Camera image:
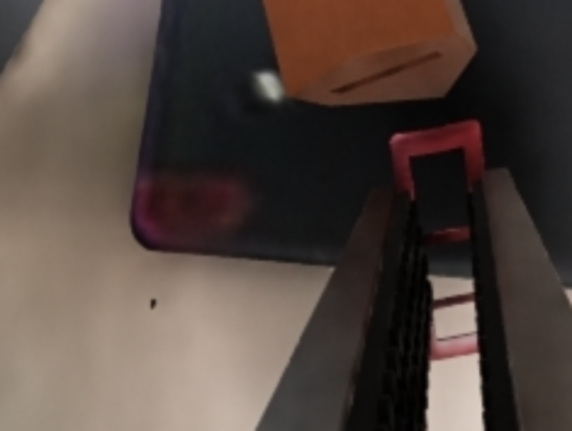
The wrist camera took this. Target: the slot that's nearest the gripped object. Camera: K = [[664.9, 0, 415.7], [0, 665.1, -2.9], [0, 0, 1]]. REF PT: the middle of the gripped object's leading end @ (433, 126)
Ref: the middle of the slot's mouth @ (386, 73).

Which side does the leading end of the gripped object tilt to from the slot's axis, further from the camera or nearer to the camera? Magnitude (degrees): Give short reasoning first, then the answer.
If it were straight, the gripped object would be seen about 82° from end-on
It's seen about 96° from end-on
Its back end leans 96 - 82 = 14° further from the camera, so its leading end points nearer to the camera
So: 14 degrees nearer
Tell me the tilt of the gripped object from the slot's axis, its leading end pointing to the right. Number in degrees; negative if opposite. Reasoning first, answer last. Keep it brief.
Leading end at (433, 126)
30 mm back along its center line: (465, 298)
If it were straight, that would be at (488, 303)
The difference has a component of 19.6 px to the left
At about 5.92 px/mm, that's 19.6 / 5.92 = 3.3 mm
Its back end leans asin(3.3 / 30) = 6° that way, so its leading end points to the right
So: 6
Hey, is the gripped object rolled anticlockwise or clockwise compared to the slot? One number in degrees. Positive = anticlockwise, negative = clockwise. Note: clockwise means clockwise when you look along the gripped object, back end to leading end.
-6
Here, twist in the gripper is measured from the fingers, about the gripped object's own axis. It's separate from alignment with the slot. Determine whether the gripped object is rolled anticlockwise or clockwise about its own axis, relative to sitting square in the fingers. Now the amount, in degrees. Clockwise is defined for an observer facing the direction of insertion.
3 degrees anticlockwise
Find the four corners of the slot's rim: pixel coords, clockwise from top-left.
(328, 91), (436, 51), (443, 55), (339, 94)
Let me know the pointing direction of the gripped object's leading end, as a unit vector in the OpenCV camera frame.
[-0.18, -0.98, 0.09]
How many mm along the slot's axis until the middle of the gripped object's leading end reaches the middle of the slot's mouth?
11.2 mm
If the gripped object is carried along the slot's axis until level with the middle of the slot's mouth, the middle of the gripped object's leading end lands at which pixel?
(415, 68)
